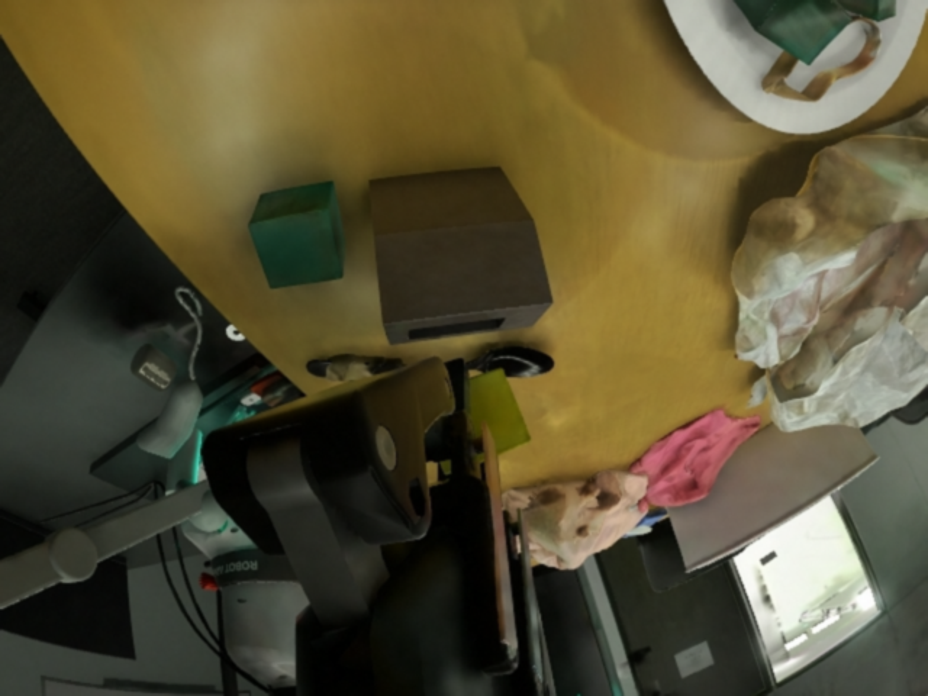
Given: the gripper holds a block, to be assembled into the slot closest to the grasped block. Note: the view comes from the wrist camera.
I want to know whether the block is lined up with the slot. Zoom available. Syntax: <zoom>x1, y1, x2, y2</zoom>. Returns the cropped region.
<zoom>350, 280, 560, 490</zoom>
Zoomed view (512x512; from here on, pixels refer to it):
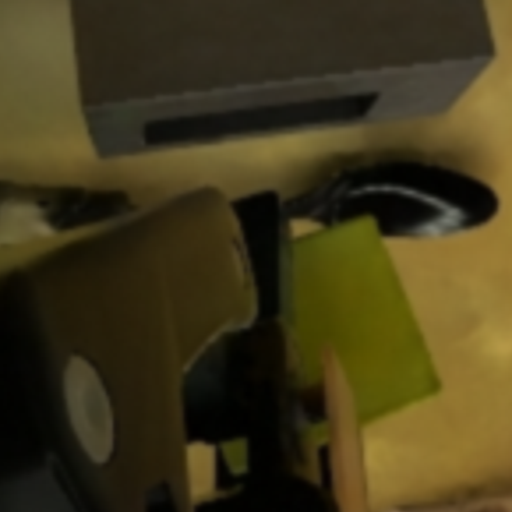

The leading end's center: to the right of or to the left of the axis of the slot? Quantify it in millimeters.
2 mm left

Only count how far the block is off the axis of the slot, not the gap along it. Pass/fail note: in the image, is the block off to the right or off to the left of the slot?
Off to the left

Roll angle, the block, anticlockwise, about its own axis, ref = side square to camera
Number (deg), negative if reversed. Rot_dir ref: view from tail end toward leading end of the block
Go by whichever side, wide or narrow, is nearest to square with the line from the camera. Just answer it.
+3

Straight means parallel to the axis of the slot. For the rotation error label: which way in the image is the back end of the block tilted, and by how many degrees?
Right, 12°

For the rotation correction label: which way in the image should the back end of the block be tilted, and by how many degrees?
Left, 12°

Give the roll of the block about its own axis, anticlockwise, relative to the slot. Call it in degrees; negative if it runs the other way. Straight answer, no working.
+10

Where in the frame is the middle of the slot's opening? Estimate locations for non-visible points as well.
(259, 119)

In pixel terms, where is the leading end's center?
(267, 251)

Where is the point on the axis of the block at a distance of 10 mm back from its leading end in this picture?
(291, 314)

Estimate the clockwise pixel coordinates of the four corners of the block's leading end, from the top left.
(159, 287), (369, 206), (368, 216), (173, 292)

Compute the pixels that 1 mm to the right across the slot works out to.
6.8

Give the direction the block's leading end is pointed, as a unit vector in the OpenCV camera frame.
[-0.35, -0.91, 0.19]

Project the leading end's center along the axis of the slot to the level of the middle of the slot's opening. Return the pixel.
(247, 127)

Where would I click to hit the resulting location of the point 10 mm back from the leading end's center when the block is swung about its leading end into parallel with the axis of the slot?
(278, 318)

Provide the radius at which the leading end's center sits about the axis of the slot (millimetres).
4
